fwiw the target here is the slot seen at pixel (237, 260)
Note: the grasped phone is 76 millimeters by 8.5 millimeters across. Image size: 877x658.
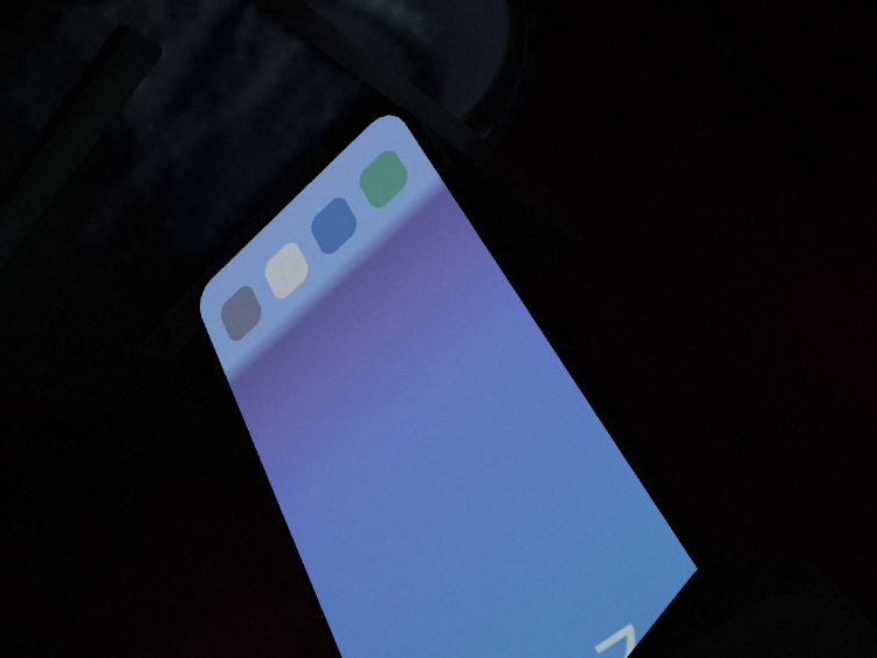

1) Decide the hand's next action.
Swing the grasped phone's tail end 6 deg to the left and 9 deg toward the viewer, pivoting on its leading end. Twist it 5 deg anticlockwise, as seen from its tail end. Shift the grasped phone 18 mm to the left and 15 mm away from the viewer. Then guide it straight in.
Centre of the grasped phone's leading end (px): (295, 204)
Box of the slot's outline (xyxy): [135, 143, 348, 362]
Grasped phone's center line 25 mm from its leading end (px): (333, 276)
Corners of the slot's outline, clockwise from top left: (316, 143), (348, 163), (169, 362), (135, 350)
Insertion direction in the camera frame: [-0.32, -0.70, 0.64]
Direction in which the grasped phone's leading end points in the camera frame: [-0.43, -0.75, 0.50]
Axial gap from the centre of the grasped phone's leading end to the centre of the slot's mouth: 3 mm
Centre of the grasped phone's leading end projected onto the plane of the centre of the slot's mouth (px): (292, 196)
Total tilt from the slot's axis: 11 deg
